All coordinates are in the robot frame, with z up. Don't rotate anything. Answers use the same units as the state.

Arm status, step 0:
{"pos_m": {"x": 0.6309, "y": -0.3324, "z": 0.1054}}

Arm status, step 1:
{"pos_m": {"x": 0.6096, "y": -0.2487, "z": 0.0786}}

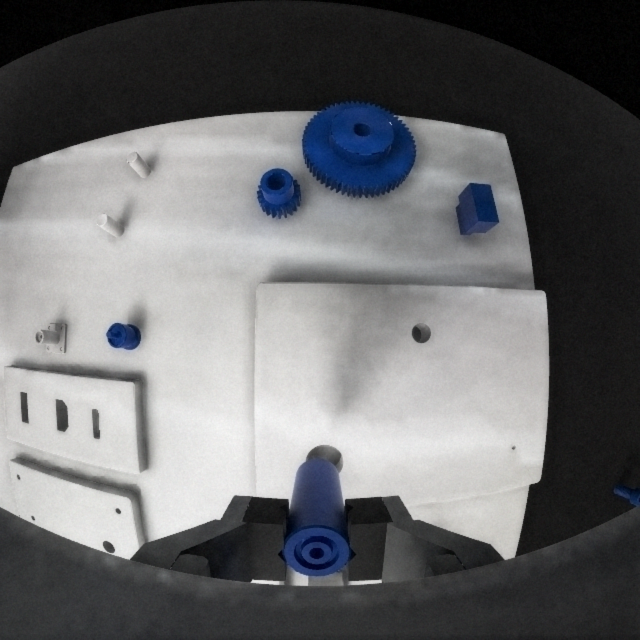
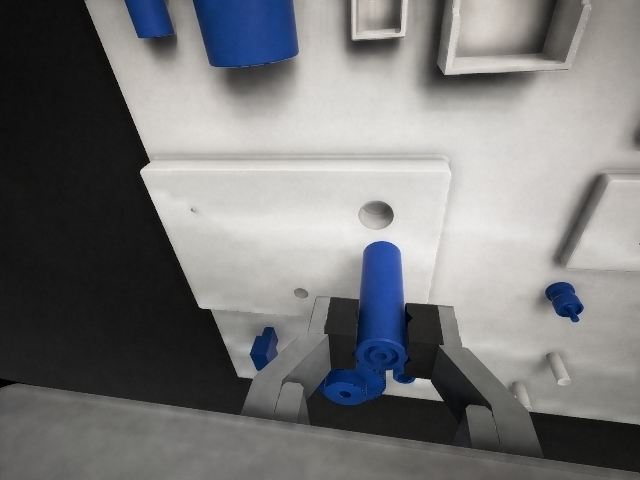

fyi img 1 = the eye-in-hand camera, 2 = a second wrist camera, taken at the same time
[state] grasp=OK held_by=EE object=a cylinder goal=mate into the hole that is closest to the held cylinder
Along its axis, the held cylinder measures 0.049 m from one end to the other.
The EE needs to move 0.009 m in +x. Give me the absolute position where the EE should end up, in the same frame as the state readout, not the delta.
{"x": 0.6186, "y": -0.2487, "z": 0.0786}
